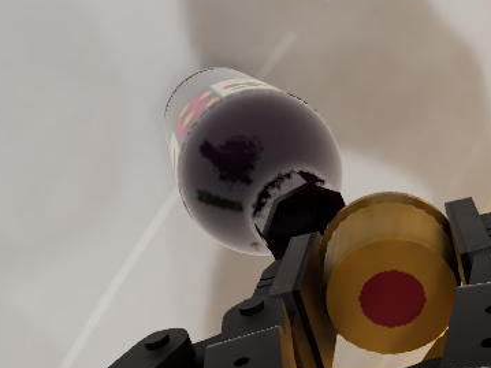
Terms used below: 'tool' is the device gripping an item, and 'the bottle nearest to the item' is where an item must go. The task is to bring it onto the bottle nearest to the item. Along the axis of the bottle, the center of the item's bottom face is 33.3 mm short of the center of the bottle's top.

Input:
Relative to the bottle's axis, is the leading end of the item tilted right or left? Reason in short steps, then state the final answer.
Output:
Leading end at [388, 256]
10 mm back along its center line: [390, 276]
If it were straight, that would be at [404, 270]
The difference has a component of 12.8 px left
At about 4.22 px/mm, that's 12.8 / 4.22 = 3.0 mm
Its back end leans asin(3.0 / 10) = 17° that way, so its leading end points right
Answer: Right

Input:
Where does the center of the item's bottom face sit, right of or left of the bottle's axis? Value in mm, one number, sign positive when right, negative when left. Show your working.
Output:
Leading end at [388, 256], bottle at [308, 228]
Gap along the axis ≈ 33.3 mm
Pushed straight on, it lands at [348, 218]
Its miss has a component of 39.7 px right
Scale that way ≈ 3.48 px/mm
Offset = 39.7 / 3.48 = 11.4 mm
Answer: +11.4

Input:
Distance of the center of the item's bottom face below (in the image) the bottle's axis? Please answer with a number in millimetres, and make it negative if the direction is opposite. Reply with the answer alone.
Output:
-1.8

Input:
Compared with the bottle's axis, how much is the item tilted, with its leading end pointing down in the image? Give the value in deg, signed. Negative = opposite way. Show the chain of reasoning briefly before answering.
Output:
Leading end at [388, 256]
10 mm back along its center line: [390, 276]
If it were straight, that would be at [404, 270]
The difference has a component of 5.1 px down in the image
At about 4.16 px/mm, that's 5.1 / 4.16 = 1.2 mm
Its back end leans asin(1.2 / 10) = 7° that way, so its leading end points up in the image
Answer: -7

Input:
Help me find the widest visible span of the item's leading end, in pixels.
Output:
139

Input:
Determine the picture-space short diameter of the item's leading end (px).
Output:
123

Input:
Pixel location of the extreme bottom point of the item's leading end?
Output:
[388, 315]

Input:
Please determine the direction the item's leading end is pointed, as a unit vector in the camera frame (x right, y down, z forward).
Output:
[-0.03, -0.47, 0.88]

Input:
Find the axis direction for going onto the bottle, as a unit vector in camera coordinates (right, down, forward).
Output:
[-0.34, -0.34, 0.88]
